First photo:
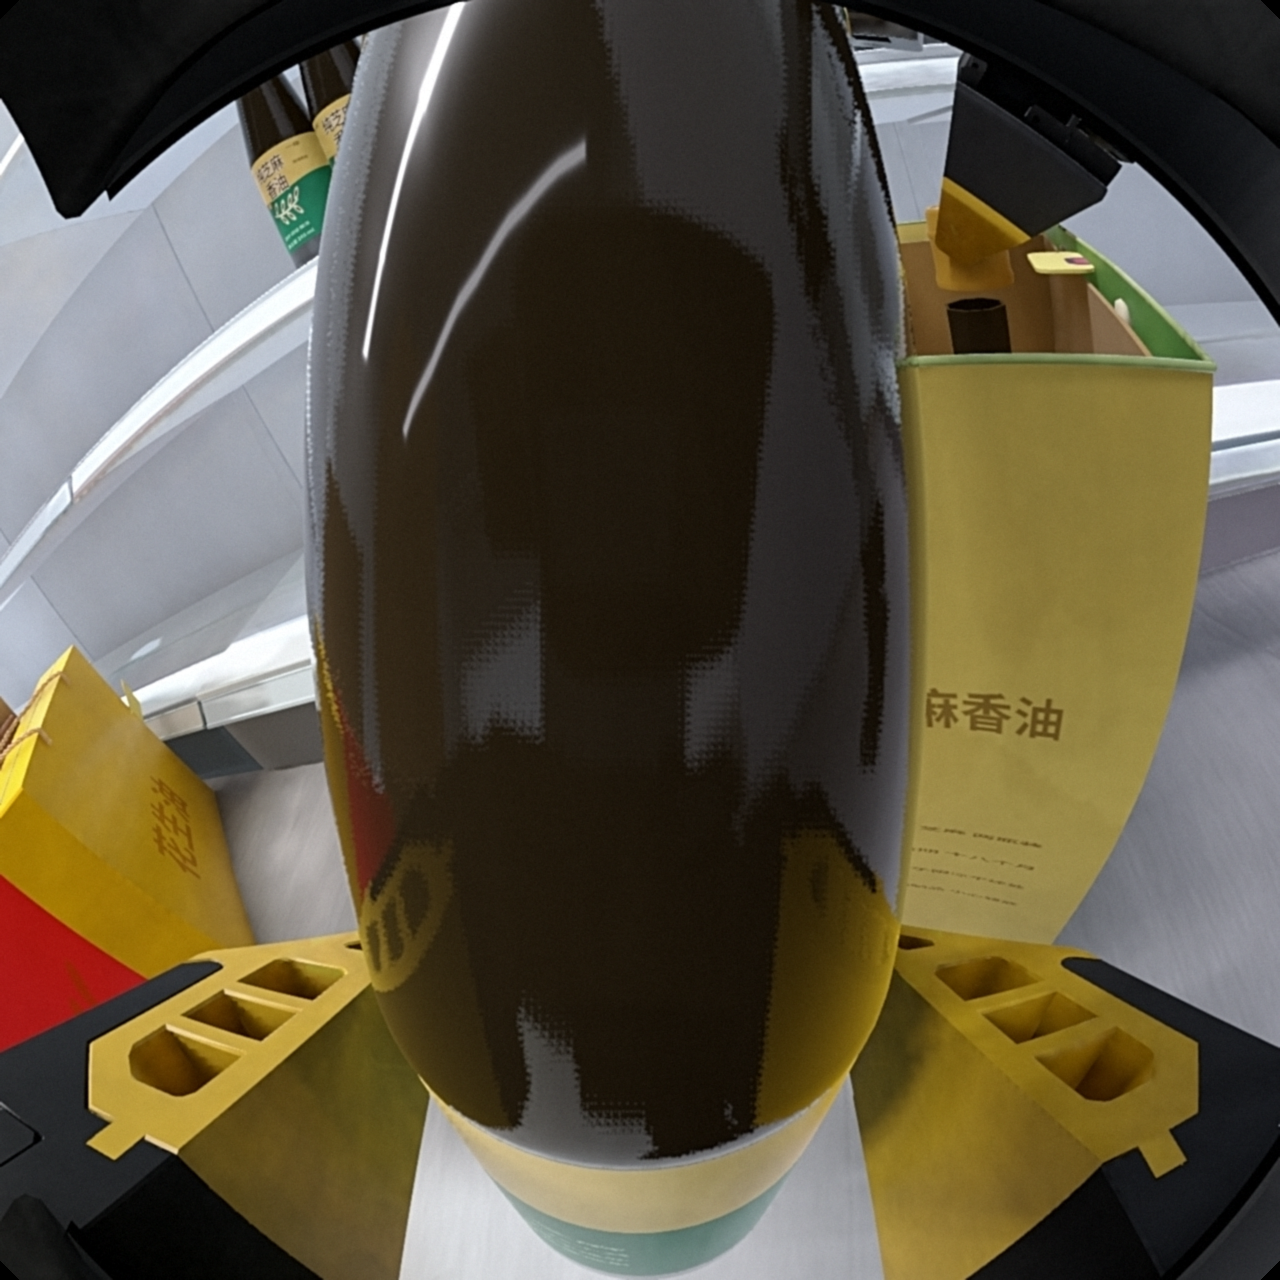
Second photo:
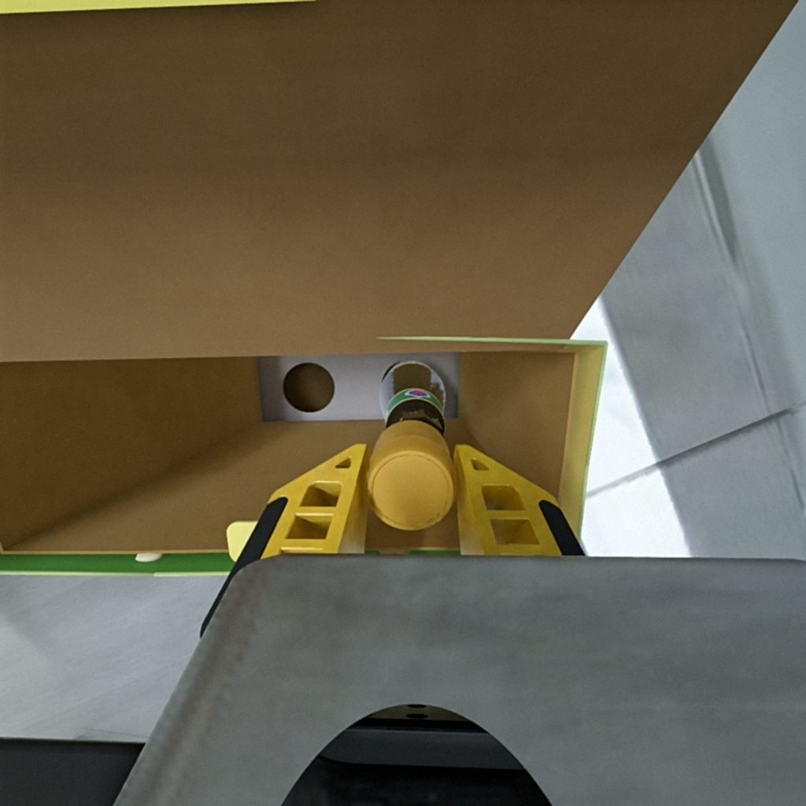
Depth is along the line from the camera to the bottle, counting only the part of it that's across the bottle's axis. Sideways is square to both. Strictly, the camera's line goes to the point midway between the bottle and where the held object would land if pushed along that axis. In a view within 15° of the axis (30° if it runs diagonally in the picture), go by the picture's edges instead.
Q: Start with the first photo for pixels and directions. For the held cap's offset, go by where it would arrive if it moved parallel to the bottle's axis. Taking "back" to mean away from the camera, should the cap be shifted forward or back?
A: back

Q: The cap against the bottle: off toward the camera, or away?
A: toward the camera

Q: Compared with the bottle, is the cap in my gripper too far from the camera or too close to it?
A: It's too close to the camera.

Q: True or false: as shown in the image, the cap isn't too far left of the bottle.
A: True

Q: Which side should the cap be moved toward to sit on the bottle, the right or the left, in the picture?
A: left

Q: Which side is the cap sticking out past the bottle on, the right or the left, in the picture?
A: right
